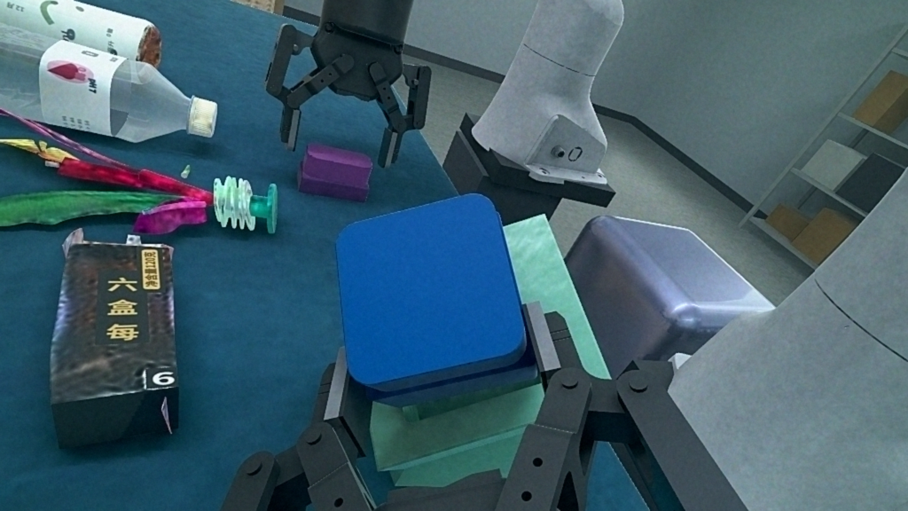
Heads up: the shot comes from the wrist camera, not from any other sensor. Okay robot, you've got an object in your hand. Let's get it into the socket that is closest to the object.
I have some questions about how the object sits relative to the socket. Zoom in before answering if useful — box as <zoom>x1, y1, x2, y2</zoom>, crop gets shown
<zoom>320, 190, 630, 500</zoom>
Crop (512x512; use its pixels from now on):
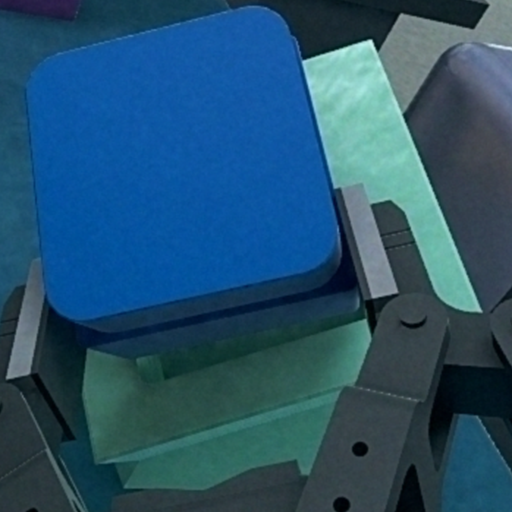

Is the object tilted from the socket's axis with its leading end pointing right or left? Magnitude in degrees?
right, 1°

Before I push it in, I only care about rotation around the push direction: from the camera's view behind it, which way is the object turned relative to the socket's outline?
Clockwise

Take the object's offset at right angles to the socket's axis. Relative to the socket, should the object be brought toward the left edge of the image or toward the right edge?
It should be brought toward the right edge.

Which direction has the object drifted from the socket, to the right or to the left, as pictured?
It has drifted to the left.

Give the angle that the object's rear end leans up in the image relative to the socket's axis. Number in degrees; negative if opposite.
-1

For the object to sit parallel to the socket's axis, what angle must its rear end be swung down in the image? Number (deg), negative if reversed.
-1

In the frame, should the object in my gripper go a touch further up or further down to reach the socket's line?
down

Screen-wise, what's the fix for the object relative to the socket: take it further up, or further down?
Take it further down on the screen.
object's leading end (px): [218, 219]
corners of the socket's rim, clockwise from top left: [93, 165], [302, 99], [378, 315], [142, 386]
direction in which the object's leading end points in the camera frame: [0.17, 0.36, 0.92]
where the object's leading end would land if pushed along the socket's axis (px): [222, 225]
